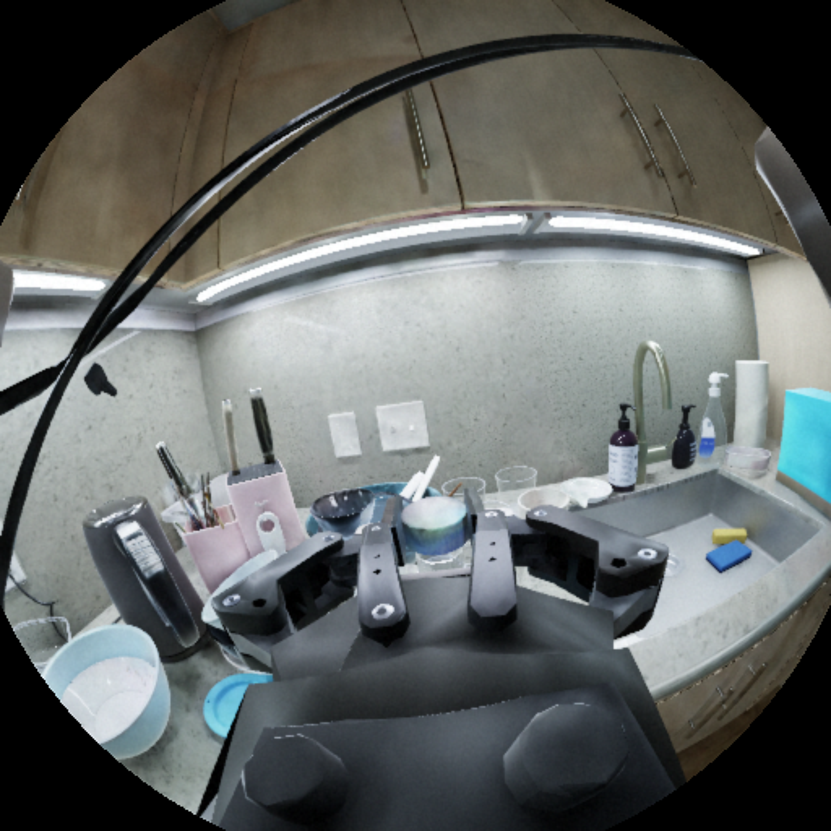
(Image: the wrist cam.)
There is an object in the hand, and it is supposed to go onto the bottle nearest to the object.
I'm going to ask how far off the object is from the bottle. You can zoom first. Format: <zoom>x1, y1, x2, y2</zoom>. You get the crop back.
<zoom>340, 490, 510, 660</zoom>
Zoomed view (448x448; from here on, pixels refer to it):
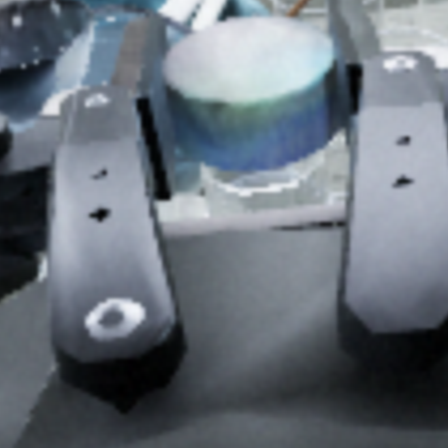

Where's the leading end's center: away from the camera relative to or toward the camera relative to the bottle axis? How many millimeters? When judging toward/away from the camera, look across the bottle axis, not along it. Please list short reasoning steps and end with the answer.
Leading end at [257, 120], bottle at [261, 156]
Gap along the axis ≈ 19.2 mm
Pushed straight on, it lands at [267, 196]
Its miss has a component of 40.3 px toward the camera
Scale that way ≈ 2.65 px/mm
Offset = 40.3 / 2.65 = 15.2 mm
=> toward, 15.2 mm

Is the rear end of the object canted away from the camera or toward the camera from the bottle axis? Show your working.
If it were straight, the object would be seen about 58° from end-on
It's seen about 55° from end-on
Its rear end leans 58 - 55 = 3° toward the camera, so its leading end points away from the camera
=> toward
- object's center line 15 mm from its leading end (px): [249, 55]
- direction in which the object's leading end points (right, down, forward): [0.13, 0.97, 0.22]
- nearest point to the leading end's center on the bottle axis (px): [251, 83]
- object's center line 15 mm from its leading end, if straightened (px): [247, 54]
